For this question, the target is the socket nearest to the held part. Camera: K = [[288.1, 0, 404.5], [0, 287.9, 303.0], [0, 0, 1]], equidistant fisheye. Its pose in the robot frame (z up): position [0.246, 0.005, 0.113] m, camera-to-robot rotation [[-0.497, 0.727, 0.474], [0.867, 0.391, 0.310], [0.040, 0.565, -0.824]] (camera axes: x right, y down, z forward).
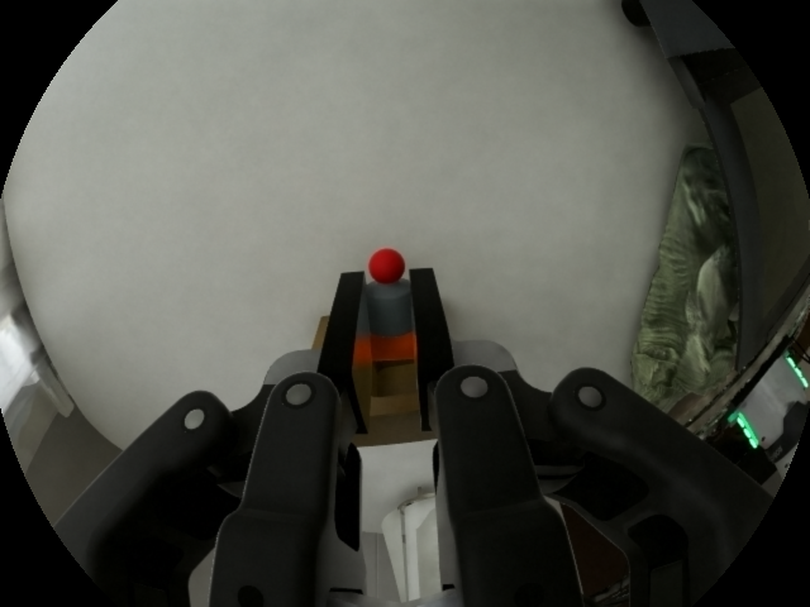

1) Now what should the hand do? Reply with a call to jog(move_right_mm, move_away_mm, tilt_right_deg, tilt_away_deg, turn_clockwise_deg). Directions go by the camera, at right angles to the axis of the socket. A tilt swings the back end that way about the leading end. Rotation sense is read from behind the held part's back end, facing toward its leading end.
jog(-0.7, 5.3, -8, -5, 0)

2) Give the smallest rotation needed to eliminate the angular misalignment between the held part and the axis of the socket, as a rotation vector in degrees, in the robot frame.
[-4, 5, 7]

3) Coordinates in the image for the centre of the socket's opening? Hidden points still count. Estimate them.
[398, 367]

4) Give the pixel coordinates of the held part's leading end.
[393, 344]

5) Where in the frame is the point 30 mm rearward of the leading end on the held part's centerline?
[384, 252]

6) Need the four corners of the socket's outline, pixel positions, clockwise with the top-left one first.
[370, 348], [425, 340], [432, 389], [366, 398]

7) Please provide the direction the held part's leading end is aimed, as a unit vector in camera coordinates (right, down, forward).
[0.06, 0.88, 0.47]

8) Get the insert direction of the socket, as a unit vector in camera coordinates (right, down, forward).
[0.18, 0.81, 0.56]

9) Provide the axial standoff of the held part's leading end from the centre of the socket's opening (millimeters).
16.1 mm

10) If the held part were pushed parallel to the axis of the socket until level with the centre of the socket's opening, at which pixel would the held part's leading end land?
[403, 377]
